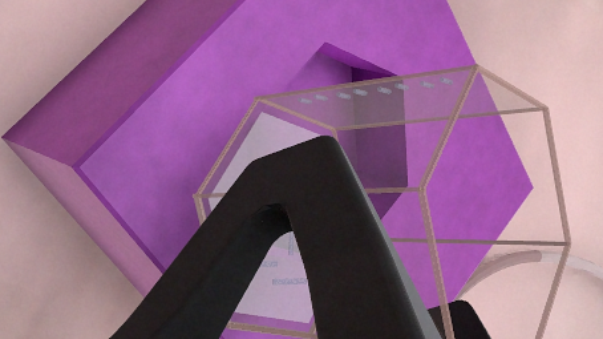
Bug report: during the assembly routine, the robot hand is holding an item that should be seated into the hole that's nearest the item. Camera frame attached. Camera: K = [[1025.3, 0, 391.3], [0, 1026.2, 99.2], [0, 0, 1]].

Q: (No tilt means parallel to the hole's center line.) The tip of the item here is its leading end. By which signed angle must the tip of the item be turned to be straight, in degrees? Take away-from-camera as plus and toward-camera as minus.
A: +5.3°
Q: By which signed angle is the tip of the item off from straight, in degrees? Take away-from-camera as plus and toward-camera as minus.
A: -5.3°
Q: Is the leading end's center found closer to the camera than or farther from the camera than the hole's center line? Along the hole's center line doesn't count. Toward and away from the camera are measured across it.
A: closer
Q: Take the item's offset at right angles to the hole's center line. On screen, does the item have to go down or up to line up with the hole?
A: Up
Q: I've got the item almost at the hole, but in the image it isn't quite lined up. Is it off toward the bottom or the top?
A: bottom
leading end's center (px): [281, 220]
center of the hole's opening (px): [333, 160]
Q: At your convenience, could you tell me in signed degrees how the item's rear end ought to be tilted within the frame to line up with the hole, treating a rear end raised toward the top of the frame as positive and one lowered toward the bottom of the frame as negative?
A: -15.6°
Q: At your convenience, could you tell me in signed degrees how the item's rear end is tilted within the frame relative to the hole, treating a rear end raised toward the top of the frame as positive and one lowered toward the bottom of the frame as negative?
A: +15.6°
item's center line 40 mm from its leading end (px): [486, 220]
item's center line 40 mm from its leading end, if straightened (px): [458, 288]
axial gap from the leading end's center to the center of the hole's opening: 7.1 mm
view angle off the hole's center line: 45.5 degrees
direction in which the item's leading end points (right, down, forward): [-0.83, 0.06, 0.55]
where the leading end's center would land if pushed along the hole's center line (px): [255, 210]
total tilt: 16.4 degrees
